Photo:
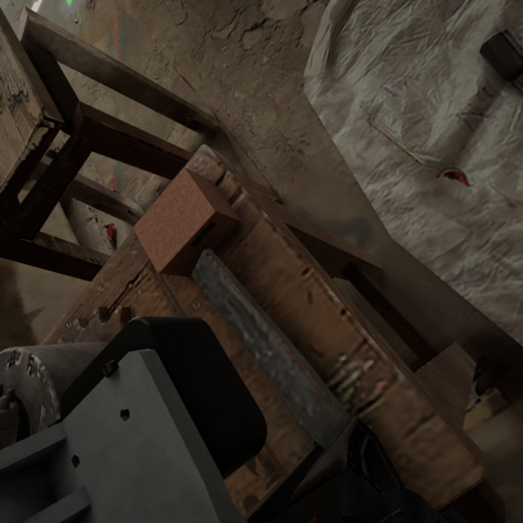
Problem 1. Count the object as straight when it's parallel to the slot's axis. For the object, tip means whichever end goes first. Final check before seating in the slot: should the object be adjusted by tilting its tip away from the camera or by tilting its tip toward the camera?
It should be adjusted by tilting its tip 2° away from the camera.
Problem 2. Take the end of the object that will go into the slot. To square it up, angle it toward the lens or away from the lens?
Away from the lens
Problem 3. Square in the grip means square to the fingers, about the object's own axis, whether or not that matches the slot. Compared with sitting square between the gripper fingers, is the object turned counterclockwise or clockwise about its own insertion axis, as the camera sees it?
Counterclockwise
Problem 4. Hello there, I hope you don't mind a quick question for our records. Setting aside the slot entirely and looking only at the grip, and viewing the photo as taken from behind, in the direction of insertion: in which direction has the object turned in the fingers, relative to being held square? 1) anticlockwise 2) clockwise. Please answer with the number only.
1
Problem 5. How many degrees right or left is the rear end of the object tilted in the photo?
5° right.
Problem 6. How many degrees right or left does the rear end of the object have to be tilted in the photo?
5° left.
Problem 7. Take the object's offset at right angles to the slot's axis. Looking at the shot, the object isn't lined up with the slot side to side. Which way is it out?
Left
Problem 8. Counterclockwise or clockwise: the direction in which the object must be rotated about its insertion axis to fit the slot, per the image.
clockwise
